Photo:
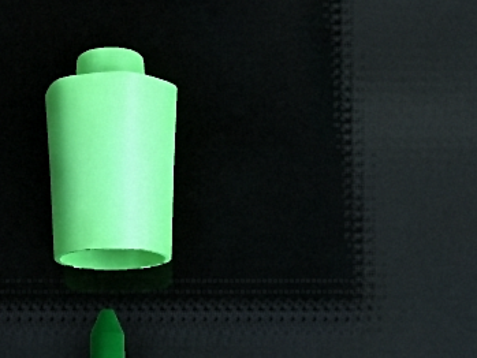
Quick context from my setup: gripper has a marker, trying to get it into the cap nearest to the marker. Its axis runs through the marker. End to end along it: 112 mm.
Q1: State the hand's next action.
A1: It's lined up and straight, so push it straight in.
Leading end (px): [107, 309]
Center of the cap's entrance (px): [112, 259]
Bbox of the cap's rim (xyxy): [60, 249, 165, 268]
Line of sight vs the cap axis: 80 degrees
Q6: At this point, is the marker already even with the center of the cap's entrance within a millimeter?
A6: No
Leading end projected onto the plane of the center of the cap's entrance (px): [106, 256]
